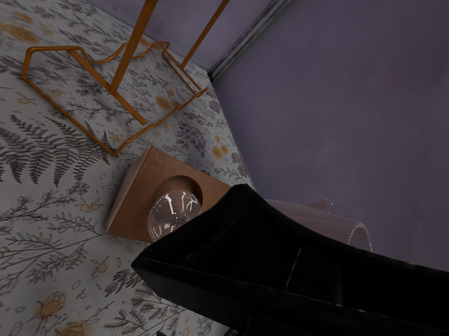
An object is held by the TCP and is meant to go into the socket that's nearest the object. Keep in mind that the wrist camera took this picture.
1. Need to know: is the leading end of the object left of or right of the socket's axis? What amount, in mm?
Left, 10.8 mm
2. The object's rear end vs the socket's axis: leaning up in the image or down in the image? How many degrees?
Up, 4 degrees
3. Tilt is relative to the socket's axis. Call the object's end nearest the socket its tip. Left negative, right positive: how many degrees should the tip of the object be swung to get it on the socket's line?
8°
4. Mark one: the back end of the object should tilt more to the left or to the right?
left
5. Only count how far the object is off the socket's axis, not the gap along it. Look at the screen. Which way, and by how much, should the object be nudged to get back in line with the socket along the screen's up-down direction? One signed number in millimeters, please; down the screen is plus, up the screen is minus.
-14.2 mm
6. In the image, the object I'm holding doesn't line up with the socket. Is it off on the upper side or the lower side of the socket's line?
lower
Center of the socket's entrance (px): (178, 201)
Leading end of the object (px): (177, 218)
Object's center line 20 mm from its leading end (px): (185, 221)
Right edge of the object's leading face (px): (201, 213)
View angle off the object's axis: 28 degrees
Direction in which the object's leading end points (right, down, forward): [-0.65, 0.04, 0.76]
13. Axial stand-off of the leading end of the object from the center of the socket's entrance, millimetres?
Can't tell exactly from this far: roughly 15 to 41 mm. A closer look would settle it.
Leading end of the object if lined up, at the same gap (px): (185, 205)
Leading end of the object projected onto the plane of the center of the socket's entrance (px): (171, 212)
